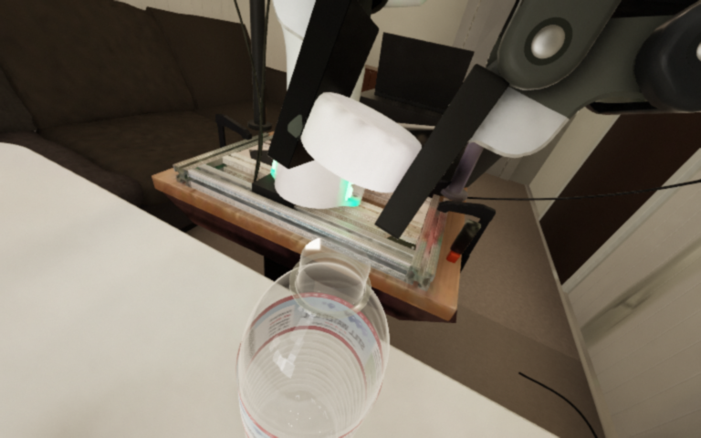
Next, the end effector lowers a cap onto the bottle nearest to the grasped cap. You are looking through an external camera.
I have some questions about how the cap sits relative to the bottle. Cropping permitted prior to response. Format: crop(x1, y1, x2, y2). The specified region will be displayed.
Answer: crop(200, 20, 500, 320)
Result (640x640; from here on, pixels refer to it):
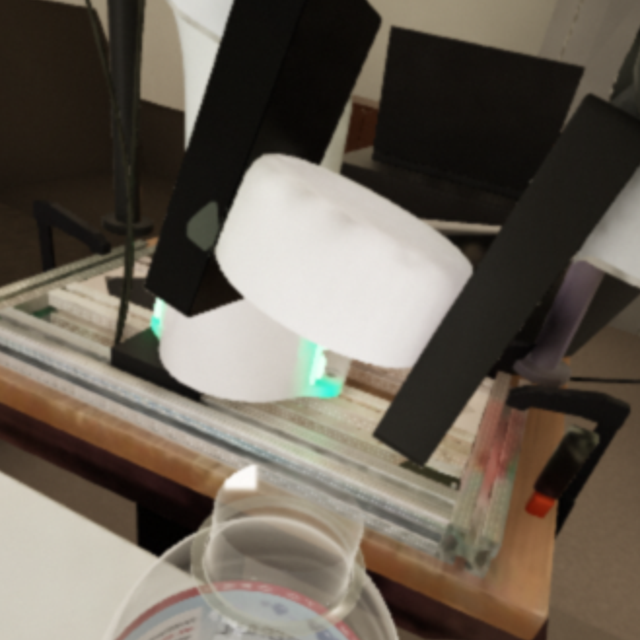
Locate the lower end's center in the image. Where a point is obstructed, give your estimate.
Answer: (326, 300)
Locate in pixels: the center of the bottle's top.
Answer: (290, 510)
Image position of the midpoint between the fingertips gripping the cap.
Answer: (306, 353)
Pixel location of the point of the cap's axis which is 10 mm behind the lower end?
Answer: (365, 222)
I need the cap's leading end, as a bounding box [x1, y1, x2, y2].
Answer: [214, 239, 428, 370]
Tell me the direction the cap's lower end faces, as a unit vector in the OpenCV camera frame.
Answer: [-0.43, 0.76, 0.49]
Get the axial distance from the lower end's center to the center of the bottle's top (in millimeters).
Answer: 32.1 mm
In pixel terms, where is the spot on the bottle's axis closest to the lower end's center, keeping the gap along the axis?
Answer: (335, 314)
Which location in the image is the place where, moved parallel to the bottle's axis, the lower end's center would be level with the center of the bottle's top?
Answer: (284, 493)
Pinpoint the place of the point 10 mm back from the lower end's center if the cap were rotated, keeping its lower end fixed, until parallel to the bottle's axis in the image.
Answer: (344, 216)
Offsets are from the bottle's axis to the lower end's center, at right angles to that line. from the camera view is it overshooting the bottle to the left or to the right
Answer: to the left
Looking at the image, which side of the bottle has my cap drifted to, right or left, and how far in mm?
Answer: Left, 1.4 mm
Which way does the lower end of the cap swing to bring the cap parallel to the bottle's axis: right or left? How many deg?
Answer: Right, 14 degrees
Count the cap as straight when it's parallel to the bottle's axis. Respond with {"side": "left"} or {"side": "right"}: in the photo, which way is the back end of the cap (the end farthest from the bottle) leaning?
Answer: {"side": "right"}
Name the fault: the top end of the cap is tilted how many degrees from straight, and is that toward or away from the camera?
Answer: 4 degrees away from the camera
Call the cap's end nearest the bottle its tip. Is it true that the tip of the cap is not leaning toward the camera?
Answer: No
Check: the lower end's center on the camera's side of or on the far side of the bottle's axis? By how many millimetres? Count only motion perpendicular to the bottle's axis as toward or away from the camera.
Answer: Far side, 3.5 mm
